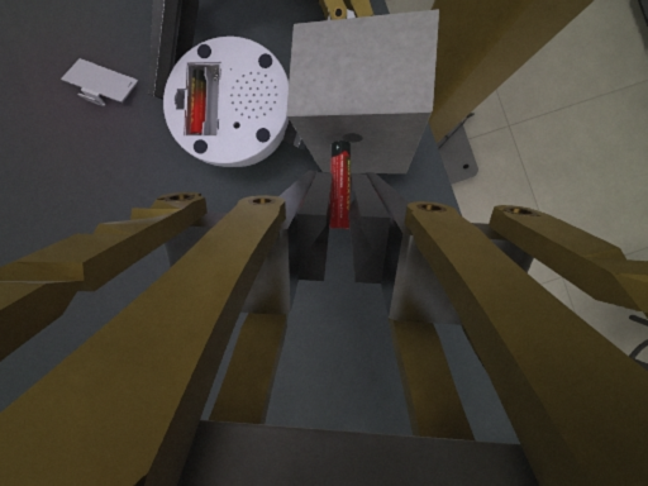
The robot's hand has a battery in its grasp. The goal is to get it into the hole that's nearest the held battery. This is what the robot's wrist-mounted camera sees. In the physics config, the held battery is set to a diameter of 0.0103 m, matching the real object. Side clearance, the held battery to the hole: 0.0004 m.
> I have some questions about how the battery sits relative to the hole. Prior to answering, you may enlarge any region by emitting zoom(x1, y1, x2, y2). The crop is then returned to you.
zoom(290, 90, 420, 220)
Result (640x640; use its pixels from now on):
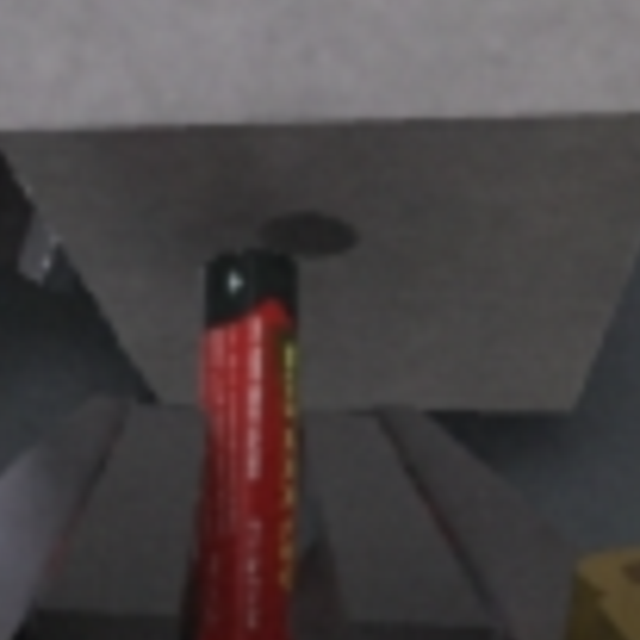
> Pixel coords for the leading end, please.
x=250, y=256
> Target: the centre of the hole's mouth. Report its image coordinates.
x=307, y=236
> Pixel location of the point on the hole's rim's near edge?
x=310, y=212
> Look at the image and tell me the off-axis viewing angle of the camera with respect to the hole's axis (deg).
66
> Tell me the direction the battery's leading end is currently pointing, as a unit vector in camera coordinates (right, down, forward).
[0.01, -1.00, -0.02]
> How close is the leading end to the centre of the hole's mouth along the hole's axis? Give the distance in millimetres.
5.8 mm
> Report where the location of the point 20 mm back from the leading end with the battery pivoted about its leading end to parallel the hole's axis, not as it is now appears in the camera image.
x=236, y=446
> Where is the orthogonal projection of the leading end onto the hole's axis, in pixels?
x=303, y=288
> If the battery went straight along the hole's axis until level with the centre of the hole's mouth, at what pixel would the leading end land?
x=254, y=201
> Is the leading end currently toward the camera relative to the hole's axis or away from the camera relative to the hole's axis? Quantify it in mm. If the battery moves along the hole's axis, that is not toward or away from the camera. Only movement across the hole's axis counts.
7.7 mm toward
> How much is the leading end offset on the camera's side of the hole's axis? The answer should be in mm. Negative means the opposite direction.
7.7
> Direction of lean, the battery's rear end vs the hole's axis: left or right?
Right
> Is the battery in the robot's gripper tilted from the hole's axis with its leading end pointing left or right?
Left
